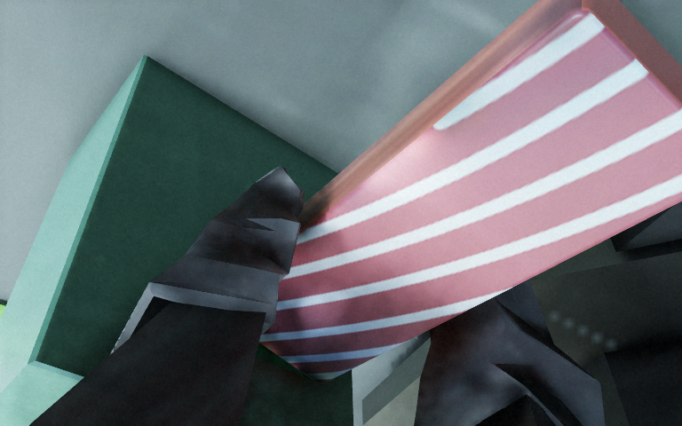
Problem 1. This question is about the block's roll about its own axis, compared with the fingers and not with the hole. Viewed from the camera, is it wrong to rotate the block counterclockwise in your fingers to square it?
No
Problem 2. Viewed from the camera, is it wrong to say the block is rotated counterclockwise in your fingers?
Yes
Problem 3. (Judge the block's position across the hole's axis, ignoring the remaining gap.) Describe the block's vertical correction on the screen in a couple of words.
Move it up
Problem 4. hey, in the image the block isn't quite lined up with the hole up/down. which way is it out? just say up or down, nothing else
down
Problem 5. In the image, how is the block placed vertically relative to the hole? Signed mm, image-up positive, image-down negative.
-2 mm
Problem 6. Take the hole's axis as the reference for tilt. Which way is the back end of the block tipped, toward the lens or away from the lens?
Toward the lens
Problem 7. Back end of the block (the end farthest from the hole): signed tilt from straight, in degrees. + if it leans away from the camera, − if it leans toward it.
-8.4°
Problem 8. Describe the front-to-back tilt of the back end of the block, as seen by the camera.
Leaning toward the camera
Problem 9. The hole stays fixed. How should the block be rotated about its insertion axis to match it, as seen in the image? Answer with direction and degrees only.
counterclockwise 15.5 degrees
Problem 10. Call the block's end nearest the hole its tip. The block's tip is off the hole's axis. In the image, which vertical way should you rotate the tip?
Down
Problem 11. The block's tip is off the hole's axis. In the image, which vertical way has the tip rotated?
Up
